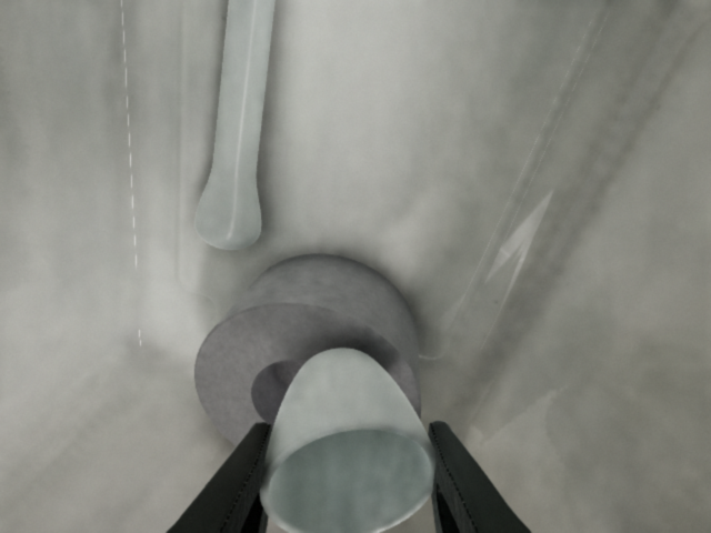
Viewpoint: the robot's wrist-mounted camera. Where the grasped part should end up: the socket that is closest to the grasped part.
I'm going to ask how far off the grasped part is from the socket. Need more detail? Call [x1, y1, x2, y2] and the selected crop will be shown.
[180, 143, 570, 533]
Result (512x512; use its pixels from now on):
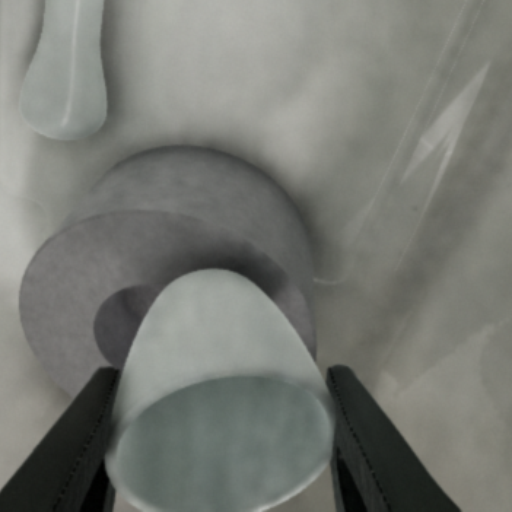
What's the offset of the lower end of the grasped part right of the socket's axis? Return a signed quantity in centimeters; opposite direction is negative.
+0.94
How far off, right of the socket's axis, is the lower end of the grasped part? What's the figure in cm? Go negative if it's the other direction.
+0.94
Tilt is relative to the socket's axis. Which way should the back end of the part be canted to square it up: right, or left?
It should be canted left.
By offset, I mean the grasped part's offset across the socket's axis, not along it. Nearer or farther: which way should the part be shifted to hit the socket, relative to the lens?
Farther
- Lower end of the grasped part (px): (208, 309)
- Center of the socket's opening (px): (162, 341)
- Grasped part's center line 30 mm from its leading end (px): (221, 416)
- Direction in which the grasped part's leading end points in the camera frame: [-0.14, -0.42, 0.90]
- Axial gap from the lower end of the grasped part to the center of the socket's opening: 0.49 cm
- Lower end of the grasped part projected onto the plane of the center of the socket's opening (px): (211, 296)
